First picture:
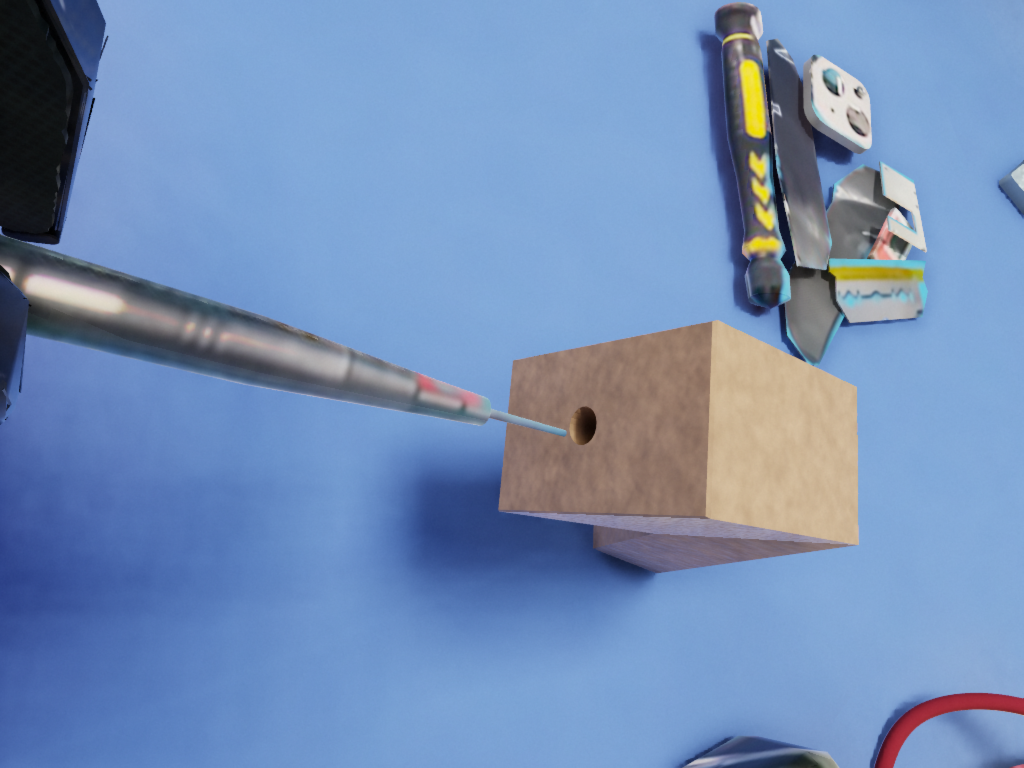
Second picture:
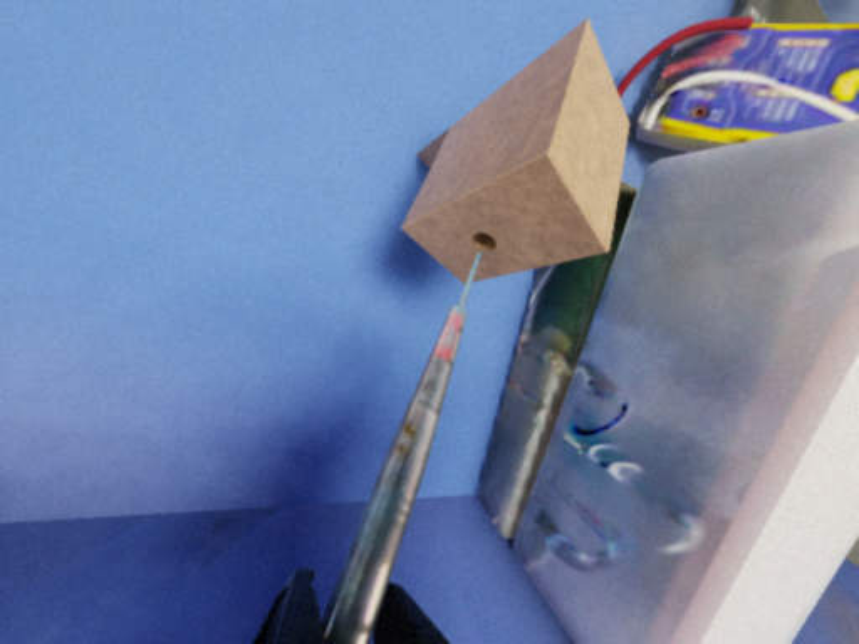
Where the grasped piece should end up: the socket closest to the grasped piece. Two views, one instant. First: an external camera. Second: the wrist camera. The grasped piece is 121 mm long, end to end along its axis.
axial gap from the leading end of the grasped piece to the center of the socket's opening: 2.3 mm
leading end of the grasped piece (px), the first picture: (564, 433)
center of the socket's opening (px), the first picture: (583, 425)
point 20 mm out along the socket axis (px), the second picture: (463, 301)
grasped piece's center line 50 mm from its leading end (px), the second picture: (418, 426)
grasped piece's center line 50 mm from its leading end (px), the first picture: (309, 365)
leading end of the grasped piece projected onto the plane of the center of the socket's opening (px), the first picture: (573, 435)
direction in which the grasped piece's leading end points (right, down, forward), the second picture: [0.34, -0.86, 0.37]
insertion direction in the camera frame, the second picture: [0.34, -0.87, 0.36]
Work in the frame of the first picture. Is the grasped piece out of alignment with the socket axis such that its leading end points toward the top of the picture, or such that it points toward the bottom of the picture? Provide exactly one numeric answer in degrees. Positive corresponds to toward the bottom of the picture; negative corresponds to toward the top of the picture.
1
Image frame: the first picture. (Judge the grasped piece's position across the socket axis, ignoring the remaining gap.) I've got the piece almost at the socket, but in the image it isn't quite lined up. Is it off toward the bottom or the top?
bottom
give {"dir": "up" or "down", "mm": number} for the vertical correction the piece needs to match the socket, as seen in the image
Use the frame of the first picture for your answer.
{"dir": "up", "mm": 2.2}
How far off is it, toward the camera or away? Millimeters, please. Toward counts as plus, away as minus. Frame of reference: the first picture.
-1.8 mm
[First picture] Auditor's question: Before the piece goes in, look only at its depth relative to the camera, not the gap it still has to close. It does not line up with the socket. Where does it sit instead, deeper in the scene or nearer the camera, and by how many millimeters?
Deeper in the scene, 1.8 mm
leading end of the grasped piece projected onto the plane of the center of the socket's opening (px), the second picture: (481, 247)
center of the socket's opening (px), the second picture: (484, 241)
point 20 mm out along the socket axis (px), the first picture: (498, 403)
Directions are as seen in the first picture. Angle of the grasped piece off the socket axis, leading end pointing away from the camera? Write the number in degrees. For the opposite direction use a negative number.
0
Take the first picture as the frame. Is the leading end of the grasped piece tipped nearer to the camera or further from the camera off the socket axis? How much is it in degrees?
0°
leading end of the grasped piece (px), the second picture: (479, 253)
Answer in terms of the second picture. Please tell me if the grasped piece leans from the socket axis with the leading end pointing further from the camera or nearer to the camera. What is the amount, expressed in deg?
further, 1°
